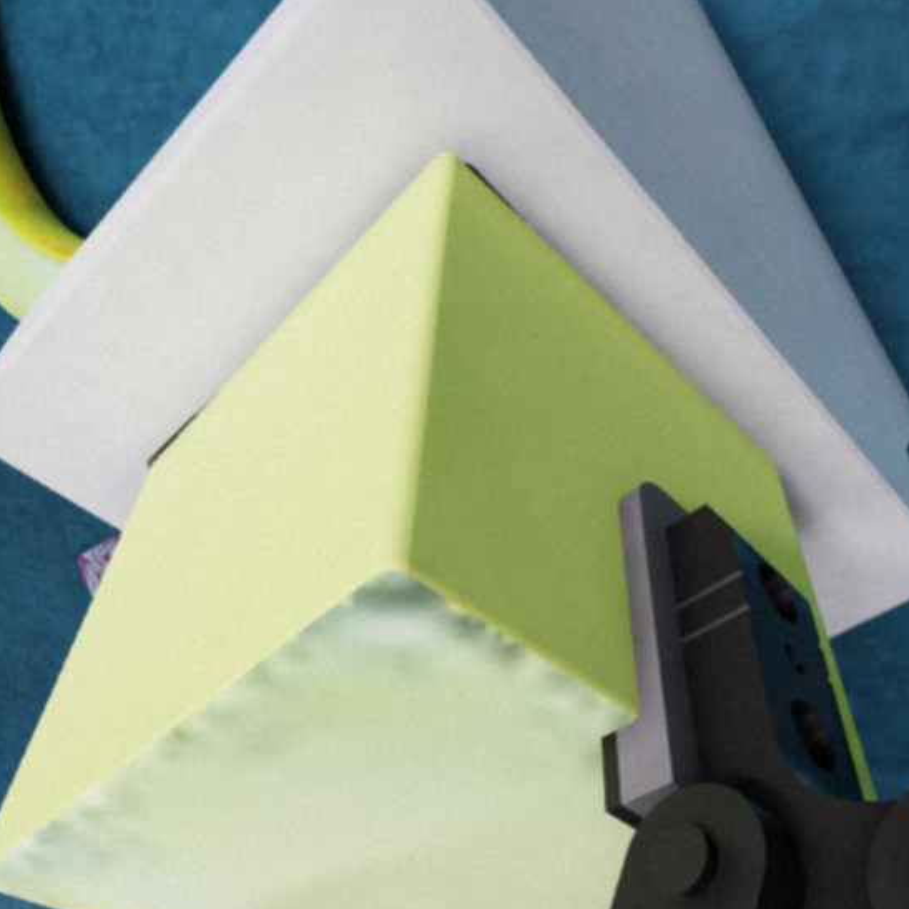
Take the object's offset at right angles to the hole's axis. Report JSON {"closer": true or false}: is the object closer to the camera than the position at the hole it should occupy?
{"closer": true}
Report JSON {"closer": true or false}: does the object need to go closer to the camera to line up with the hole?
{"closer": false}
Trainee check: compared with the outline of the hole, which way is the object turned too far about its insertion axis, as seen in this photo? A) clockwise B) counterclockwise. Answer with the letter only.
B
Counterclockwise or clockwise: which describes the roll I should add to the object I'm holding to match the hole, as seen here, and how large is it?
Clockwise, 3°.
